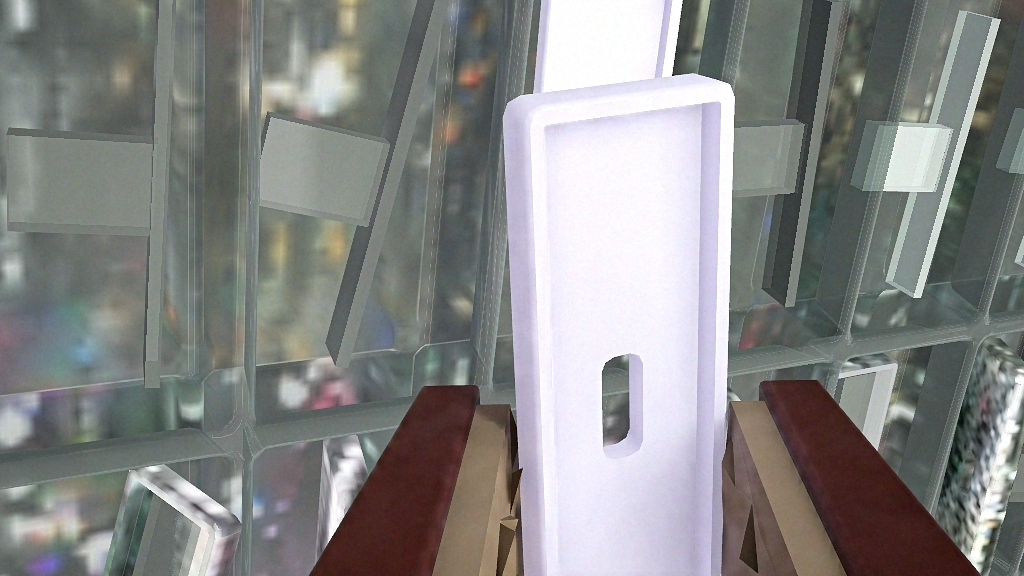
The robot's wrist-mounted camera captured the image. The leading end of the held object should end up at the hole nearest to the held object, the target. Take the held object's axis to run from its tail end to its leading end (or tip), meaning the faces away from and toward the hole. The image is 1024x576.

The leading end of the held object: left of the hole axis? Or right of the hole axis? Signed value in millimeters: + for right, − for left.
-0.5
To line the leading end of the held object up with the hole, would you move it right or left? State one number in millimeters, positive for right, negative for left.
+0.5
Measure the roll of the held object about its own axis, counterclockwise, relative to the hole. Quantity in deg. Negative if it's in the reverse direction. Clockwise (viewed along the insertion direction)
+7
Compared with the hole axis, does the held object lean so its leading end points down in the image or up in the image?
down
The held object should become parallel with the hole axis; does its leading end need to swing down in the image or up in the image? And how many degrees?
5 deg up
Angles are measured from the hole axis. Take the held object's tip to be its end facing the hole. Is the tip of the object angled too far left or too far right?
Too far right
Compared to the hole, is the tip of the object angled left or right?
Right.
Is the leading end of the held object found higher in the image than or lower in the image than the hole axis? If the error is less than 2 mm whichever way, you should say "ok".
ok
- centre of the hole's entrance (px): [384, 194]
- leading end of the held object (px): [609, 395]
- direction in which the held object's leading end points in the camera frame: [-0.39, -0.31, 0.87]
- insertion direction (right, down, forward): [-0.46, -0.38, 0.80]
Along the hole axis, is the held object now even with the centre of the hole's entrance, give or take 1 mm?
no
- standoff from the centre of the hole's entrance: 36.5 mm
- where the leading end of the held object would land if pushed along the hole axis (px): [378, 196]
